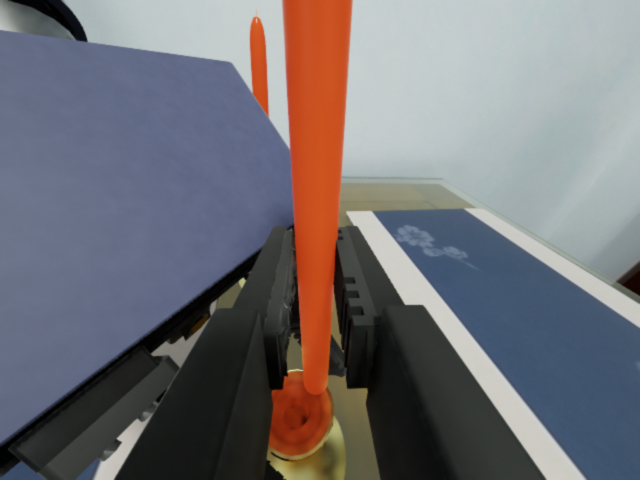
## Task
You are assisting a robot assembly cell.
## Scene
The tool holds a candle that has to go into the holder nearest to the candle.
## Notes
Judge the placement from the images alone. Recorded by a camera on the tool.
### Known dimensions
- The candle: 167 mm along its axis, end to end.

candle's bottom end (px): [315, 382]
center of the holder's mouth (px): [295, 408]
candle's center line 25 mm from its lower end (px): [315, 356]
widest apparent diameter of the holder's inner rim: 81 px
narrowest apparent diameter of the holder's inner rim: 68 px
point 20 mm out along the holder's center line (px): [297, 388]
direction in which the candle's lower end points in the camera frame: [-0.01, 0.80, 0.59]
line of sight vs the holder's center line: 19°
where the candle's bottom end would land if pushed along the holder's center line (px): [315, 382]
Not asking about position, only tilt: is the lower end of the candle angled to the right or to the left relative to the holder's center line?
right
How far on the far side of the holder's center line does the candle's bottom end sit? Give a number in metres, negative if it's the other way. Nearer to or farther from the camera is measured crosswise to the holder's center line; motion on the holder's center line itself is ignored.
0.012
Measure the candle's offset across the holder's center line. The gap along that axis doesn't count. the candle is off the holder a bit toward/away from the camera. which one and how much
away, 12 mm
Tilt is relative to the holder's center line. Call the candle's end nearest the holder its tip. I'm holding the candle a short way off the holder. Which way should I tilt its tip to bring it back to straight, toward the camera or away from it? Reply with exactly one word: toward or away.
toward
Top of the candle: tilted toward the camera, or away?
Toward
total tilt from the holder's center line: 5°
